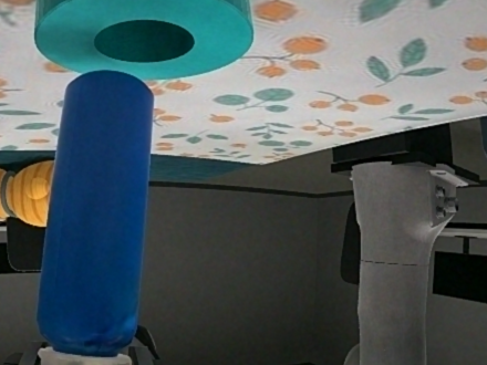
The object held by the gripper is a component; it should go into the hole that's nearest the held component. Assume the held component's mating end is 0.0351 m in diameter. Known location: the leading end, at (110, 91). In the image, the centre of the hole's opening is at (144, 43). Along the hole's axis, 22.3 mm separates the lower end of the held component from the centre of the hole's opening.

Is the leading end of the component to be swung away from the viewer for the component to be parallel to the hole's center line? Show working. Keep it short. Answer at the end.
If it were straight, the component would be seen about 70° from end-on
It's seen about 59° from end-on
Its rear end leans 70 - 59 = 11° toward the viewer, so its leading end points away from the viewer
Answer: no

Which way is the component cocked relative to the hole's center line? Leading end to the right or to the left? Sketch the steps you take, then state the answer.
Leading end at (110, 91)
50 mm back along its center line: (97, 210)
If it were straight, that would be at (111, 214)
The difference has a component of 12.2 px to the left
At about 2.69 px/mm, that's 12.2 / 2.69 = 4.5 mm
Its rear end leans asin(4.5 / 50) = 5° that way, so its leading end points to the right
Answer: right
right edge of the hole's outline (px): (194, 44)
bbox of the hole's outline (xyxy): [93, 19, 194, 62]
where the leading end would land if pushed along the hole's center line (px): (109, 42)
